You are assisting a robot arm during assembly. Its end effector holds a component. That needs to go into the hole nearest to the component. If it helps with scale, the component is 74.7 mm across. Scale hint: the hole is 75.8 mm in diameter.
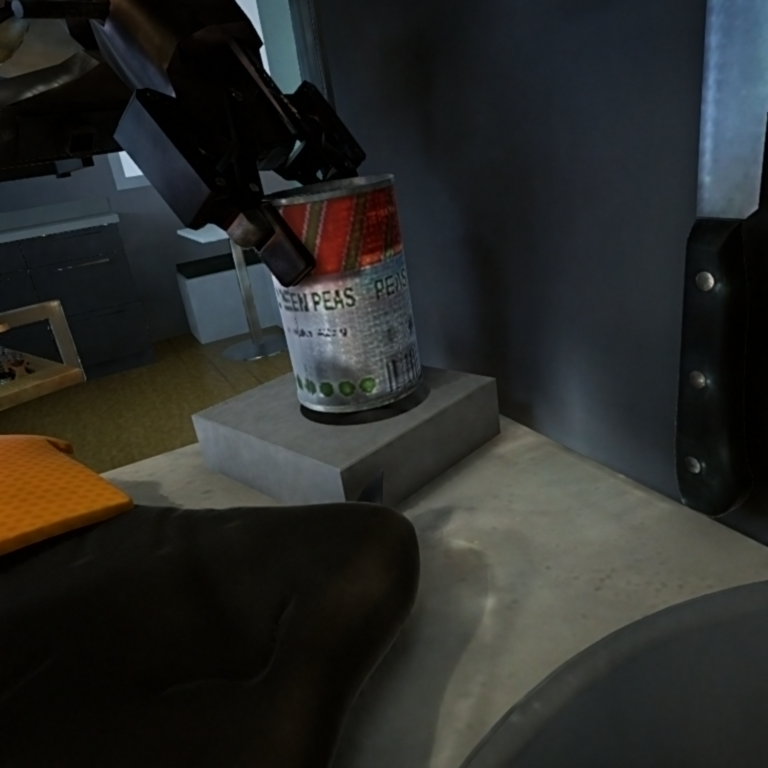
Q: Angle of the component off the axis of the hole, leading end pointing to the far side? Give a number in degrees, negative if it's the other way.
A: 1
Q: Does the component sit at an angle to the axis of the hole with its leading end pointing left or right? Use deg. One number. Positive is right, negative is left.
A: 1
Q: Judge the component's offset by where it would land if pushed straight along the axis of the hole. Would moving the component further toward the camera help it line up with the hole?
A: Yes
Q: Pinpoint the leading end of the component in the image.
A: (360,384)
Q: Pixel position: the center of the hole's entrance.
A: (365,396)
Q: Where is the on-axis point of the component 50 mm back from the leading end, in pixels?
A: (345,303)
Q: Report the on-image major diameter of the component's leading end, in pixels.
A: 126 px
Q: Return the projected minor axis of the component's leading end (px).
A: 47 px
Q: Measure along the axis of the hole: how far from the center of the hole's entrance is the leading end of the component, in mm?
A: 3.1 mm
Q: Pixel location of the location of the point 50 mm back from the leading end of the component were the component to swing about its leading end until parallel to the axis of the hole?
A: (346,302)
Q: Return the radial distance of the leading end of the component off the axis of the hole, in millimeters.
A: 12.4 mm
